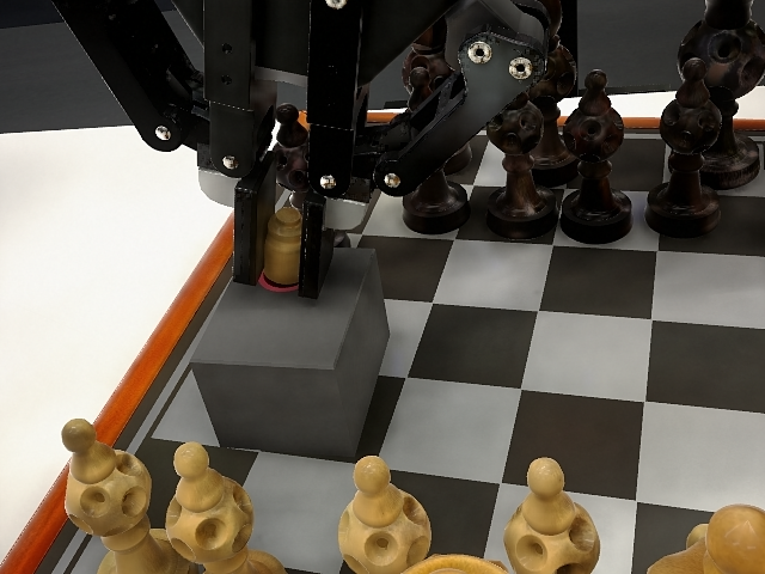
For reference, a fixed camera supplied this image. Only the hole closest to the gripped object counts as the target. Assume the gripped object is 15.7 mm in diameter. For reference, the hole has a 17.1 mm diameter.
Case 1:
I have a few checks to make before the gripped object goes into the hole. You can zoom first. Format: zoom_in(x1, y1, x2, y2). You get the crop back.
zoom_in(220, 210, 350, 340)
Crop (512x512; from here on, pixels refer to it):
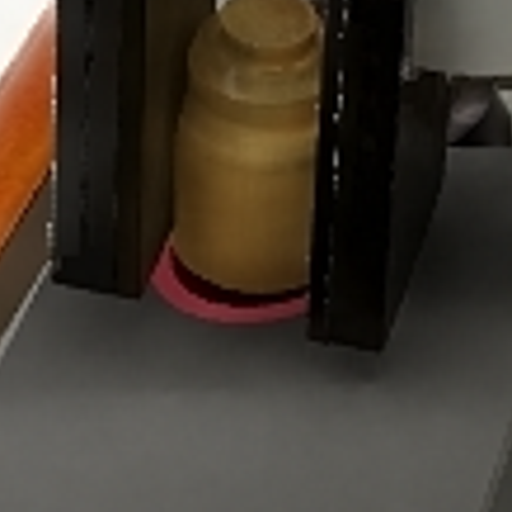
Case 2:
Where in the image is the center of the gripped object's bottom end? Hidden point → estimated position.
(256, 238)
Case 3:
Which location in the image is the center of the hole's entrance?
(271, 240)
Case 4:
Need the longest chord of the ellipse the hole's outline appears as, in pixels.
206
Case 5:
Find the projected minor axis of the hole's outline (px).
123
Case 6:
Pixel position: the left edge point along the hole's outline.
(170, 265)
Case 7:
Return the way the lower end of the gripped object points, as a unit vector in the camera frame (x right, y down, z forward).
[-0.11, 0.73, 0.67]
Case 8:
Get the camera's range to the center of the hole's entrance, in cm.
30.7 cm
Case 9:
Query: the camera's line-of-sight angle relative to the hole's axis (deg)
53
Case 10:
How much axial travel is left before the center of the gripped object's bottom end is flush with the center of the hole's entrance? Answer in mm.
2.0 mm
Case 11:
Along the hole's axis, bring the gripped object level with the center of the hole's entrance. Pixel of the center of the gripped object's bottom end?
(261, 257)
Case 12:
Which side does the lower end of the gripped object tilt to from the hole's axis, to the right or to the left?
left
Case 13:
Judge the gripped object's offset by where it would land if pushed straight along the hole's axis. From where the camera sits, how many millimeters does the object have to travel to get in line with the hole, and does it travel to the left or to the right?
1.1 mm, to the right
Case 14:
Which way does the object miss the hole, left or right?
left
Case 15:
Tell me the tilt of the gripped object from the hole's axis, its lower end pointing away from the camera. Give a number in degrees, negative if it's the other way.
7
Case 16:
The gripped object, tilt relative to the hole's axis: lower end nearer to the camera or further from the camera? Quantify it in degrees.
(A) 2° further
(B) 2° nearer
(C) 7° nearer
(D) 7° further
D
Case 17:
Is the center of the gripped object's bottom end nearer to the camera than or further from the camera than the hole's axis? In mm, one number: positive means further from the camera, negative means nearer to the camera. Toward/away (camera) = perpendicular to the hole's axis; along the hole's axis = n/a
-2.0
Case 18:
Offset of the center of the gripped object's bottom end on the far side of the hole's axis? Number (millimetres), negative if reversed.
-2.0
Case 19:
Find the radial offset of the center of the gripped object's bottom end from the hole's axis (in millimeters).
2.3
